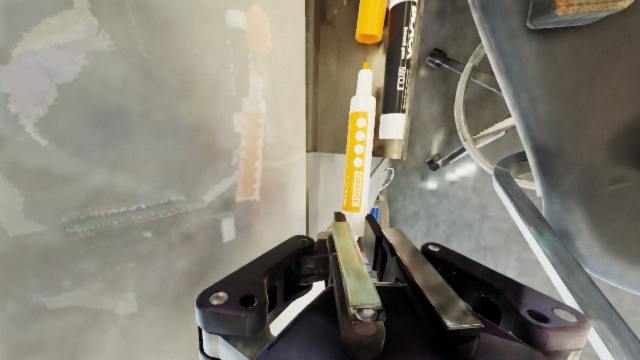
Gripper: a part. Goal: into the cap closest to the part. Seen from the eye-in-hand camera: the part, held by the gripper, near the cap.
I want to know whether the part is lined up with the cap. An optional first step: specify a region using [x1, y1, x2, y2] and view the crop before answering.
[290, 0, 410, 120]
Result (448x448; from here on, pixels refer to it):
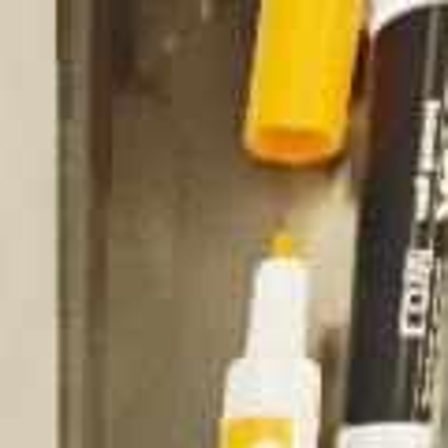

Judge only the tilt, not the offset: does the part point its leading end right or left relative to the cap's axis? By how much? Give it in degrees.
left, 3°

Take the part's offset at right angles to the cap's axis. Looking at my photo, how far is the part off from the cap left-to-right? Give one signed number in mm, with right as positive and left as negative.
+1.1 mm

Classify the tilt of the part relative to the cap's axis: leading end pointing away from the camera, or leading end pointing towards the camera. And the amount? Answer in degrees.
away, 13°

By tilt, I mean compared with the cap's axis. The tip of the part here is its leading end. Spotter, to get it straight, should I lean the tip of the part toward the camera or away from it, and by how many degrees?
Toward the camera, 13°

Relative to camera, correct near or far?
Far

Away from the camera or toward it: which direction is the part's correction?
Away from the camera.

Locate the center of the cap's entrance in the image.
(292, 144)

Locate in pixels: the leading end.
(285, 234)

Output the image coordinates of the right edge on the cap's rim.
(330, 147)

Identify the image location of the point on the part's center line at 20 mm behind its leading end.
(276, 342)

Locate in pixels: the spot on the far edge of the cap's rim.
(290, 159)

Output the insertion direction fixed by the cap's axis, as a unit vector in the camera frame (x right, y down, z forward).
[0.11, -0.97, -0.21]

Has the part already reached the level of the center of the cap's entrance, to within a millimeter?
no

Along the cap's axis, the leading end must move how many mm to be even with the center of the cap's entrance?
16.6 mm

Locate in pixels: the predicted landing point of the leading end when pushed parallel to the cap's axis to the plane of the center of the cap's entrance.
(299, 134)

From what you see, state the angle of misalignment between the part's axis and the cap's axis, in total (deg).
13°

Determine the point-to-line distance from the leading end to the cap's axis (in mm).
4.9 mm
